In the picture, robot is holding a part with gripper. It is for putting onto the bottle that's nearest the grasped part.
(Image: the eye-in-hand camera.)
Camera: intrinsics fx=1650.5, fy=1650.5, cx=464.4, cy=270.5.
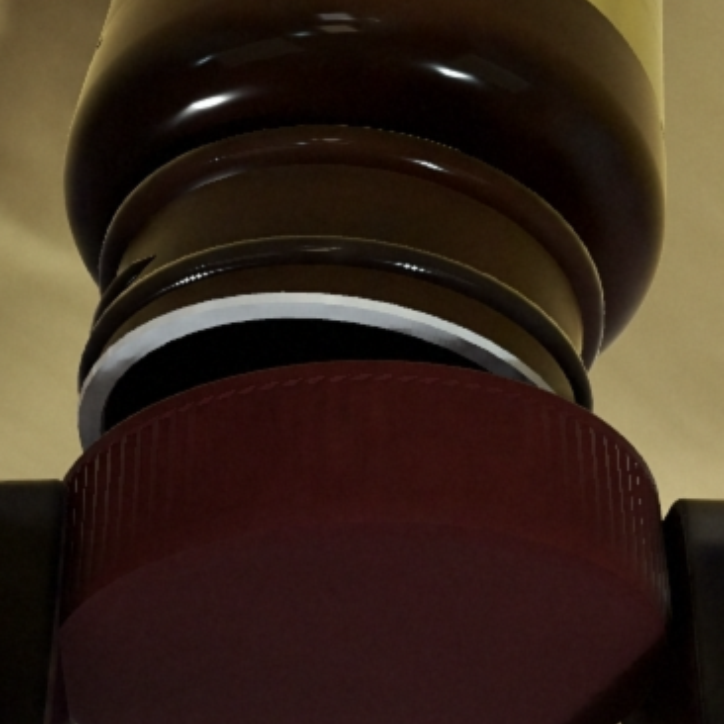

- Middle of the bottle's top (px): (329, 463)
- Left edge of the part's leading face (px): (51, 529)
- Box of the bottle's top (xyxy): [76, 300, 582, 592]
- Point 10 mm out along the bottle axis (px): (311, 590)
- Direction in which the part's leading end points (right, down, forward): [-0.06, -0.78, 0.62]
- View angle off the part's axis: 60°
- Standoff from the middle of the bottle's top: 4.3 mm
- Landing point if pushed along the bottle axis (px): (365, 481)
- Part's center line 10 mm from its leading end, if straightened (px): (342, 667)
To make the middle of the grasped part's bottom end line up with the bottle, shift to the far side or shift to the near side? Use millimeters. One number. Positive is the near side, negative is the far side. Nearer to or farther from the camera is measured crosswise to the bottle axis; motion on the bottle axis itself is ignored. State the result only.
+1.7
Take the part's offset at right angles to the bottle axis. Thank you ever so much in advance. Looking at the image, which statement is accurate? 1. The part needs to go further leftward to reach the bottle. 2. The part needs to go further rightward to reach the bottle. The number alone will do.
1
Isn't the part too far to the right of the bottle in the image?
Yes
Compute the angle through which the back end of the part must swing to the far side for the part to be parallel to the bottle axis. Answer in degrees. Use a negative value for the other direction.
-1
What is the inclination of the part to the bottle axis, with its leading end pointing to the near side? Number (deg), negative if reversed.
+1
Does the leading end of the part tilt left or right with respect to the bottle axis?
Left
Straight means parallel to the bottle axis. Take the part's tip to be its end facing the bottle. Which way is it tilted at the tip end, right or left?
left
